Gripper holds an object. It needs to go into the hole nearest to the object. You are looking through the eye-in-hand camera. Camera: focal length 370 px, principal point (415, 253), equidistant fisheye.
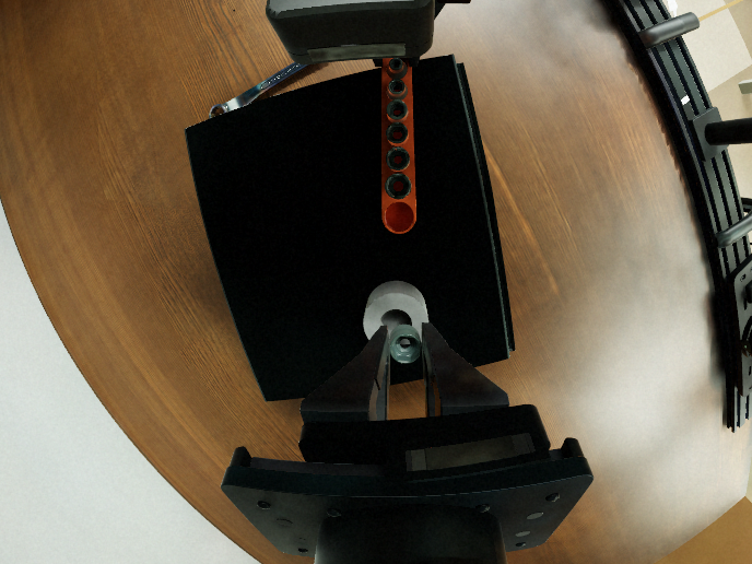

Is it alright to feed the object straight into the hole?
No. Tilt the object's rear end 9° away from the viewer, pivoting on its leading end. Shift the object 4.7 mm to the left and 2.3 mm toward the viewer. Then slide it straight in.
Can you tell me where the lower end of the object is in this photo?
(404, 338)
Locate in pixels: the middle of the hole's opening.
(395, 324)
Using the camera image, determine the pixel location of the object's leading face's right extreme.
(419, 338)
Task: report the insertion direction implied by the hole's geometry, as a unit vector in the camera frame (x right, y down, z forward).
[-0.04, -0.20, 0.98]
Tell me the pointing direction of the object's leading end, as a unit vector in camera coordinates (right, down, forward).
[-0.06, -0.04, 1.00]
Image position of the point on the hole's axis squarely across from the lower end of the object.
(395, 334)
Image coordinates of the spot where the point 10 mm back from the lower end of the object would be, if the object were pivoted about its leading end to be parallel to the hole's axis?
(404, 346)
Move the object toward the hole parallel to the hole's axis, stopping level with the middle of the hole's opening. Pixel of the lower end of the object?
(404, 327)
